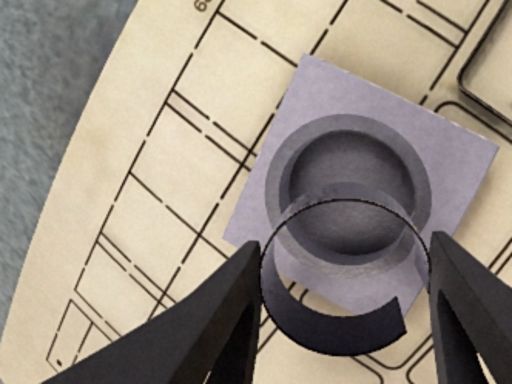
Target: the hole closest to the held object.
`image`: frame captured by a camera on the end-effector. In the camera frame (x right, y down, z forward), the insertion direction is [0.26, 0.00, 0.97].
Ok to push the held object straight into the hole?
Not yet. Tilt the held object's back end 13° left, pivoting on its leading end. Move the held object 4.1 mm left and 12.3 mm toward the top of the picture. Then slide it straight in.
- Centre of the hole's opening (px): (344, 199)
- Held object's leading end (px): (344, 253)
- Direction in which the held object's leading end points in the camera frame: [0.05, 0.01, 1.00]
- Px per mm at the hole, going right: 3.0
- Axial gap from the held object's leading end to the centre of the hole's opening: 18.4 mm
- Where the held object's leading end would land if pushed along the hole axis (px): (356, 236)
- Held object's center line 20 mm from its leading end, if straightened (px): (327, 278)
